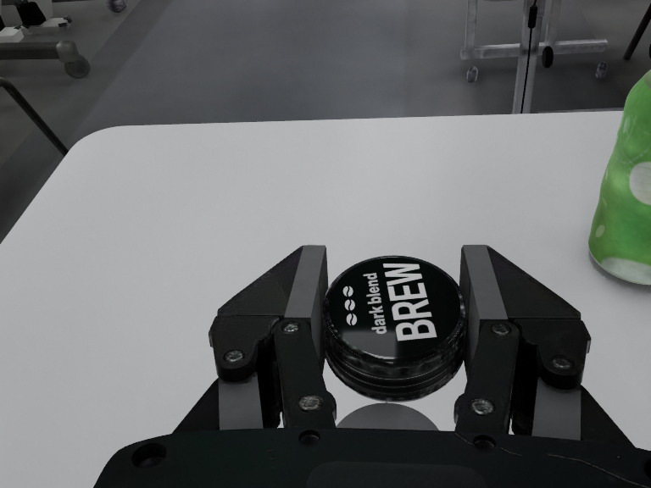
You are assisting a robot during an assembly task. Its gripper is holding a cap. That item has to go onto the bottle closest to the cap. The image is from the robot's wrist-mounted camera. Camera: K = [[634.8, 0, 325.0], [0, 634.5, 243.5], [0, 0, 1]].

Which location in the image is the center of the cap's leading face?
(393, 345)
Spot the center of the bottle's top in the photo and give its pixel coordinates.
(386, 453)
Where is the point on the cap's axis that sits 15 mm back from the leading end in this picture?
(393, 310)
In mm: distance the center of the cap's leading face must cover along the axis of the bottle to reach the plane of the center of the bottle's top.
22.7 mm
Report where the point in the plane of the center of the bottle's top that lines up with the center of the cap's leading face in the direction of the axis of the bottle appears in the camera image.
(395, 394)
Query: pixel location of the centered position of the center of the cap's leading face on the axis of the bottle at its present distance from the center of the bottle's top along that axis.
(383, 405)
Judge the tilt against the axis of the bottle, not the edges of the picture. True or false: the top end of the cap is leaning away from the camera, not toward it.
False
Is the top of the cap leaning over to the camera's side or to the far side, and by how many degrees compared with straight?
To the camera's side, 3 degrees.
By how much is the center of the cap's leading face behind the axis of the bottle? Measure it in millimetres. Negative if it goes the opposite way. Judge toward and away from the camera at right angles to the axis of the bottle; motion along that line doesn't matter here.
19.5
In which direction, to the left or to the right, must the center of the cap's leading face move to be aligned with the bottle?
left
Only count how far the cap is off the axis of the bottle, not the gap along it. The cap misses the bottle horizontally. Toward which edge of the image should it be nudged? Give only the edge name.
left
